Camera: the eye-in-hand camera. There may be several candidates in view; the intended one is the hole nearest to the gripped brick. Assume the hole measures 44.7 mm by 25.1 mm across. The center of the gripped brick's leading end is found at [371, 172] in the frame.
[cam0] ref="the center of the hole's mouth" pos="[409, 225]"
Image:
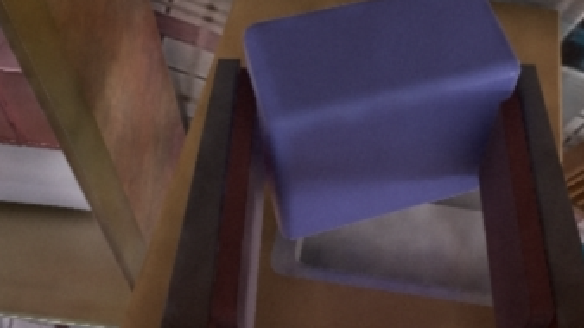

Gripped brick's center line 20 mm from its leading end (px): [376, 116]
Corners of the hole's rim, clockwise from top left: [315, 160], [516, 190], [513, 297], [292, 264]
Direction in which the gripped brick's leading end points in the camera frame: [-0.07, 0.56, 0.82]
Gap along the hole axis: 18.1 mm
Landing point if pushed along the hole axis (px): [365, 218]
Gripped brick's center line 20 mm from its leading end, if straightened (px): [378, 110]
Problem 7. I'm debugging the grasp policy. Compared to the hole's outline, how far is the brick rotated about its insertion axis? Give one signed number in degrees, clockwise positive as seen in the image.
-25.6°
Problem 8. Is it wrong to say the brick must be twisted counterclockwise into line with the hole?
Yes
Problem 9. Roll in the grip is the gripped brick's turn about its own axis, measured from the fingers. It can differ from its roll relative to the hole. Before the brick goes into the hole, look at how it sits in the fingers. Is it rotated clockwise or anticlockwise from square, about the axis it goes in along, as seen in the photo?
It's rotated anticlockwise from square.
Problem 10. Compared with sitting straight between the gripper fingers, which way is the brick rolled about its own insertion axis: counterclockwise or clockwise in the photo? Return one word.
counterclockwise
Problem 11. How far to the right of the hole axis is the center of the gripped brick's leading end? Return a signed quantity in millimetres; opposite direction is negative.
-9.4
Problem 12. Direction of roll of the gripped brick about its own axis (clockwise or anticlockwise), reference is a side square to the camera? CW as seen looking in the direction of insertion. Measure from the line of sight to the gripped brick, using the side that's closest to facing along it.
Anticlockwise
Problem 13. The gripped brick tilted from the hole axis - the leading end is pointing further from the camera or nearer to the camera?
Further
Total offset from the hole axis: 9.4 mm
